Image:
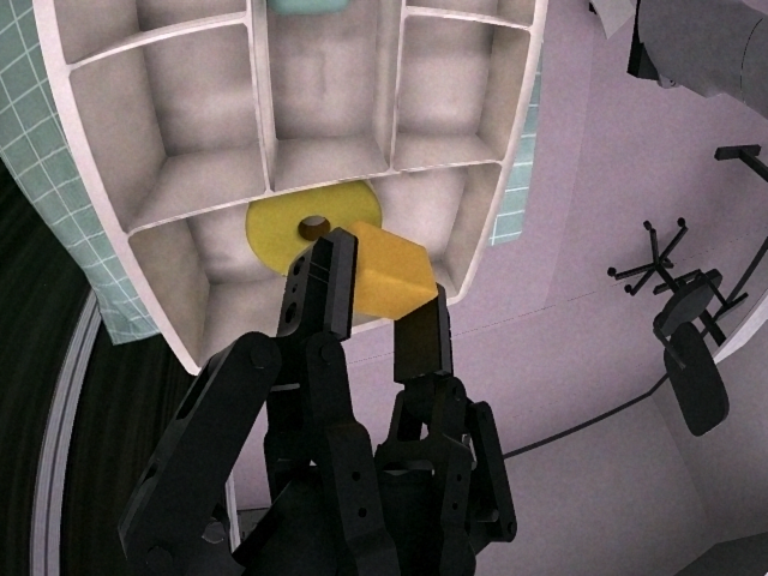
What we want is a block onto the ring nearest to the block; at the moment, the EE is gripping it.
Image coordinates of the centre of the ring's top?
(314, 231)
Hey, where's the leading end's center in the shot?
(373, 249)
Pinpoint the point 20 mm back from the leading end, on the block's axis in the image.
(382, 295)
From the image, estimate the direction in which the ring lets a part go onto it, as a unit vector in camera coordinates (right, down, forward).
[-0.20, -0.72, 0.66]
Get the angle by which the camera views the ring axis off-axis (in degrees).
38°
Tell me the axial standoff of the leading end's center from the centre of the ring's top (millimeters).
32.9 mm
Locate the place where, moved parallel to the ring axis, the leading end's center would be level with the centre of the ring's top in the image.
(360, 201)
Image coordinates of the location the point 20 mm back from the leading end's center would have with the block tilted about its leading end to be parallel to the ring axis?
(384, 286)
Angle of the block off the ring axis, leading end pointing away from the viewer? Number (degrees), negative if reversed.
-14
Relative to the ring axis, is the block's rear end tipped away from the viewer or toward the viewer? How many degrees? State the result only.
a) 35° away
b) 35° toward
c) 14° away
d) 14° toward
c
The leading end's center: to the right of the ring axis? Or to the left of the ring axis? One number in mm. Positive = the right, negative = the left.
22.9
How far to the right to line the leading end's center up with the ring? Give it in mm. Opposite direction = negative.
-22.9
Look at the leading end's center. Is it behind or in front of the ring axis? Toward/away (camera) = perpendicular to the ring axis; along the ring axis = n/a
in front
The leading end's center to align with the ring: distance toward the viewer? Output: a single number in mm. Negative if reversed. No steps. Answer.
-11.9
